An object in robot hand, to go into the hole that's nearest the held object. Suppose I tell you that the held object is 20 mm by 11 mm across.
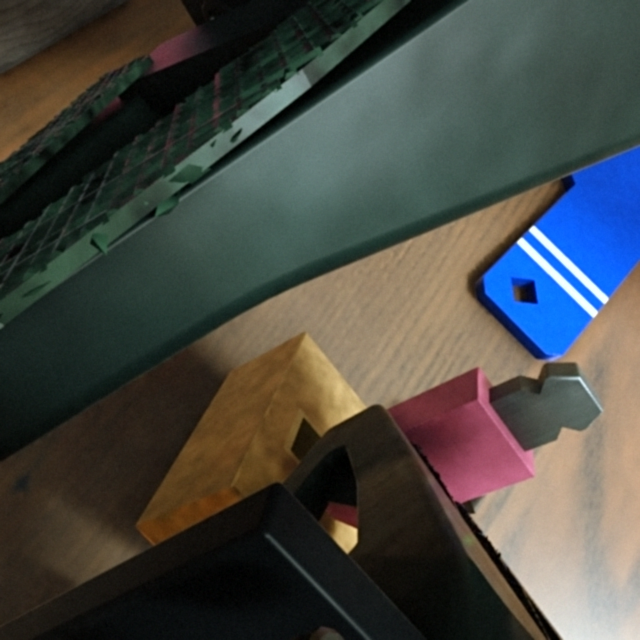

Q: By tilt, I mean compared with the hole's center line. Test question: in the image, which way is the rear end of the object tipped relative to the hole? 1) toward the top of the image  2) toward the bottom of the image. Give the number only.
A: 1
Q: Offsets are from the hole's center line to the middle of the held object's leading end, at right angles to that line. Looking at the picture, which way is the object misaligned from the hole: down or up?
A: Down
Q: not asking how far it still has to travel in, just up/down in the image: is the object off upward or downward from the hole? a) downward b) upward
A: a
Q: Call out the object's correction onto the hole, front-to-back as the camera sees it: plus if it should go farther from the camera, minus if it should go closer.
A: +11 mm
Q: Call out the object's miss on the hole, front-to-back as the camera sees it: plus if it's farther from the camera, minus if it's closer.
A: -11 mm
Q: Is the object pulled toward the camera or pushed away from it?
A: pulled
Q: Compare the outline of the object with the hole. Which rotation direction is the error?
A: Clockwise
